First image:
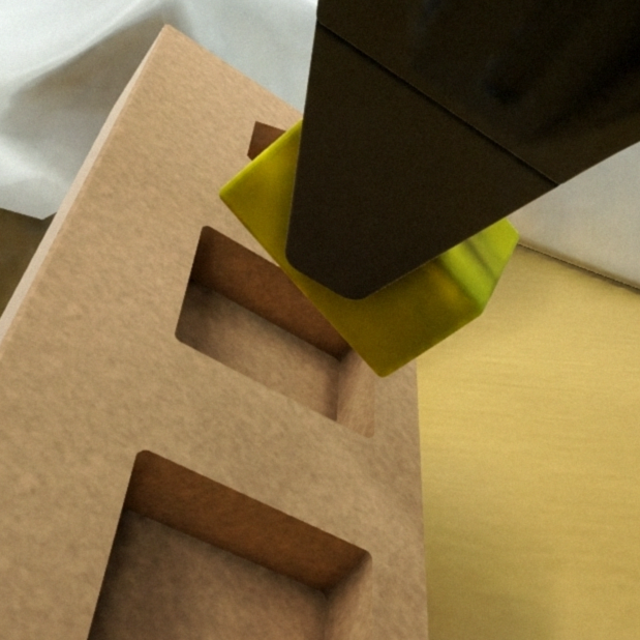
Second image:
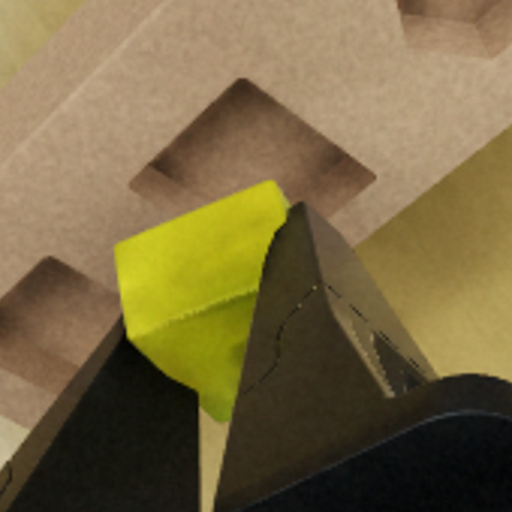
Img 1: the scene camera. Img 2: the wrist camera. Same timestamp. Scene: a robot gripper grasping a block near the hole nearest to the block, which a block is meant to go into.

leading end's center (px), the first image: [335, 250]
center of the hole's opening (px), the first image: [286, 328]
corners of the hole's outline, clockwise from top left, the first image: [203, 222], [375, 322], [374, 441], [170, 337]
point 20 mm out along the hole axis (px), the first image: [362, 240]
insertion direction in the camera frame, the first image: [-0.63, 0.64, 0.45]
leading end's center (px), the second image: [232, 262]
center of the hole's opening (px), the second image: [252, 180]
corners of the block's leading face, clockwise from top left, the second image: [108, 241], [272, 174], [346, 281], [198, 337]
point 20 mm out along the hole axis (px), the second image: [269, 261]
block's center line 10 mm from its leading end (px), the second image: [242, 314]
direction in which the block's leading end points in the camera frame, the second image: [-0.11, -0.75, 0.65]
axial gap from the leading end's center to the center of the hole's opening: 18.8 mm
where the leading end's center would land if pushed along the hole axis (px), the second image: [219, 186]
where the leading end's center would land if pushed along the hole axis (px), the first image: [262, 335]
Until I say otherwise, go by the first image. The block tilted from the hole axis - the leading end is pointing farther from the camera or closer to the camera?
farther
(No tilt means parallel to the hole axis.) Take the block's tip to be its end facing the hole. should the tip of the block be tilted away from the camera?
no
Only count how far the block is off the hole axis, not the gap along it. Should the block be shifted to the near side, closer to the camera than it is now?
No
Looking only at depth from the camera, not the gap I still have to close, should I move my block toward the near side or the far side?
Toward the far side.
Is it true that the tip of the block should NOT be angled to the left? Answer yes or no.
yes
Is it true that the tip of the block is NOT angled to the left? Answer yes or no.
no
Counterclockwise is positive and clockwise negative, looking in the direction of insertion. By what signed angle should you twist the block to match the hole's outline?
+20°
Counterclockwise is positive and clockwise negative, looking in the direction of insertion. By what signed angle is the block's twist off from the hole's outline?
-20°
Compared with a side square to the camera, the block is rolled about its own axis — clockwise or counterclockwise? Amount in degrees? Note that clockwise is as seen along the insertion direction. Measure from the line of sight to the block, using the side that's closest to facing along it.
counterclockwise, 4°
